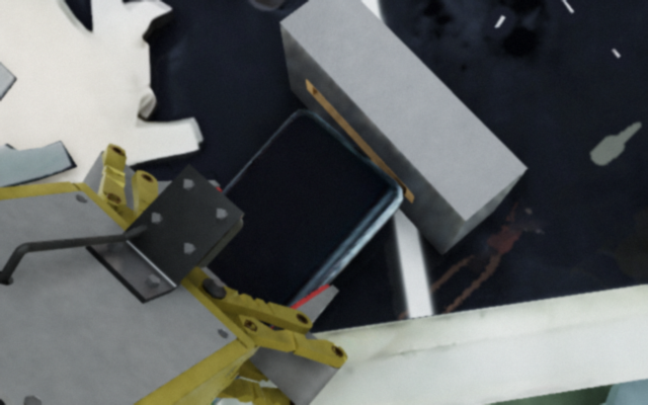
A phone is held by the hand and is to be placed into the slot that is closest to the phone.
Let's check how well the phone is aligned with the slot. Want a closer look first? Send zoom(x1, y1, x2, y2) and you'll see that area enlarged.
zoom(190, 10, 540, 360)
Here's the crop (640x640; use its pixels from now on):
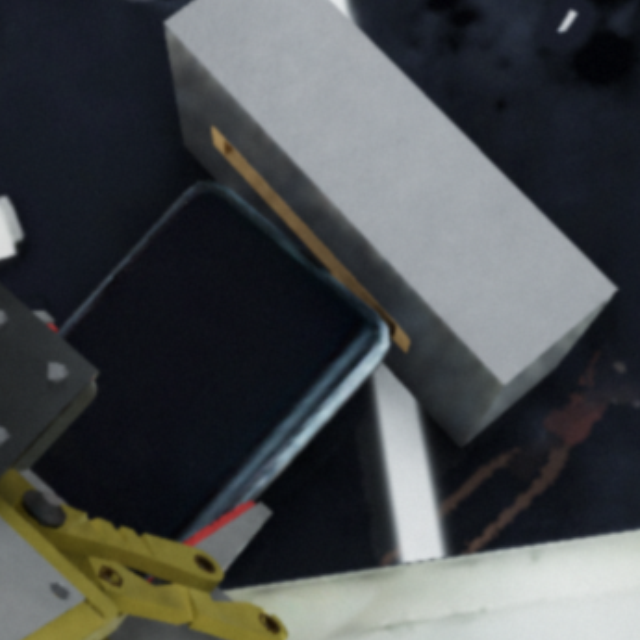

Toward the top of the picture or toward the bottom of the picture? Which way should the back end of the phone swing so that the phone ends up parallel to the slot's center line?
up

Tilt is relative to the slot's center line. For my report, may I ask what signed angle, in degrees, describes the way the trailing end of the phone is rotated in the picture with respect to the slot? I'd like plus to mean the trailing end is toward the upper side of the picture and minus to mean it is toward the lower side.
-9°

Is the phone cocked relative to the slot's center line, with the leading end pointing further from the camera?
no

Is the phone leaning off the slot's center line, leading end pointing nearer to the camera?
yes

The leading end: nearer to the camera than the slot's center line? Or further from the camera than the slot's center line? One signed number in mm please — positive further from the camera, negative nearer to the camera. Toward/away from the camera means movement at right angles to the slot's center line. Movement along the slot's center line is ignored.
-2.0
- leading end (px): (302, 253)
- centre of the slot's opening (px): (307, 237)
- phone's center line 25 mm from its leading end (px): (246, 314)
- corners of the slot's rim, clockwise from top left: (223, 138), (397, 325), (393, 338), (225, 156)
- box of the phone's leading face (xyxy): [215, 175, 392, 331]
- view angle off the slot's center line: 75 degrees
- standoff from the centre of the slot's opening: 4.6 mm
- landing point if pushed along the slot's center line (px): (314, 243)
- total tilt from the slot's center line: 9 degrees
